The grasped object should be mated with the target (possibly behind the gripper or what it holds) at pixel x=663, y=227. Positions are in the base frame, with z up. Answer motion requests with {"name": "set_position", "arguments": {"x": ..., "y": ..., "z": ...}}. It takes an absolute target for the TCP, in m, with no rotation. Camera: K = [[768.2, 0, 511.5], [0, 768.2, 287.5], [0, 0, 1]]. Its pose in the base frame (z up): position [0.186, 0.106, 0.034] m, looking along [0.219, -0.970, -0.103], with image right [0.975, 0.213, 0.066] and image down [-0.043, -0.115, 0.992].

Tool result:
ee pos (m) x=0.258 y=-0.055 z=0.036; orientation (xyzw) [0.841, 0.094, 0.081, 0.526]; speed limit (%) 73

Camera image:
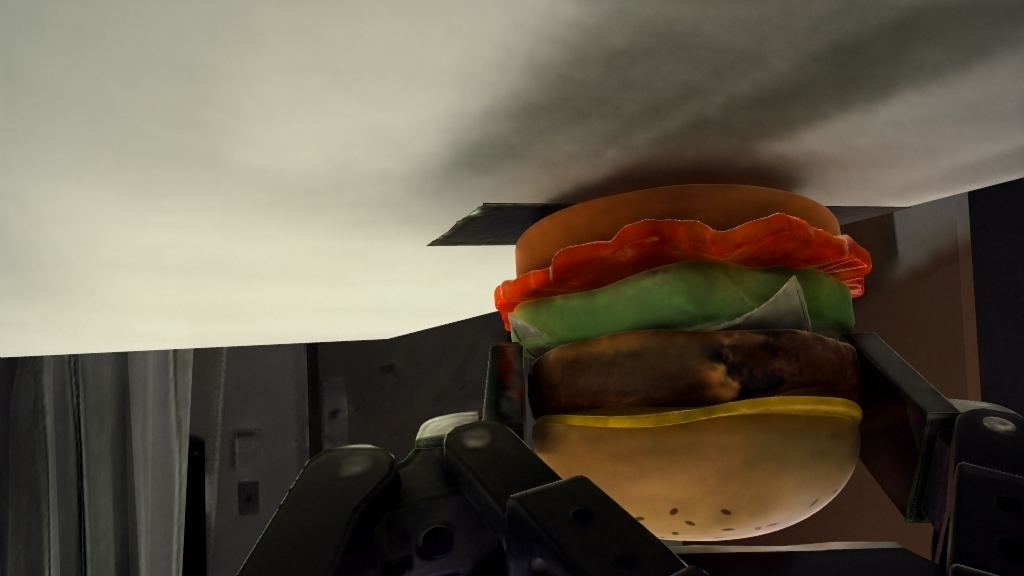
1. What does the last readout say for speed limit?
73%
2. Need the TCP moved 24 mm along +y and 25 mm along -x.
{"name": "set_position", "arguments": {"x": 0.233, "y": -0.031, "z": 0.036}}
